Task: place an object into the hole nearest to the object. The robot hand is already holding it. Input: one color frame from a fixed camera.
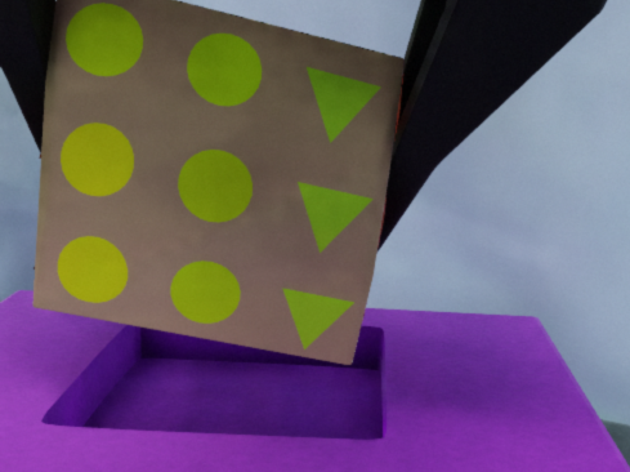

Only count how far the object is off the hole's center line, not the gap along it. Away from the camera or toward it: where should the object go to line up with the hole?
Toward it
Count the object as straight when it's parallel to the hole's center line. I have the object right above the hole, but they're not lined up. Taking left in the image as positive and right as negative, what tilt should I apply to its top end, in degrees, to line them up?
10°
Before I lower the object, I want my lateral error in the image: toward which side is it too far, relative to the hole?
The left.
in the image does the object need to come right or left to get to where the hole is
right
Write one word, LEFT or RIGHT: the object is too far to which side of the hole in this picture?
LEFT
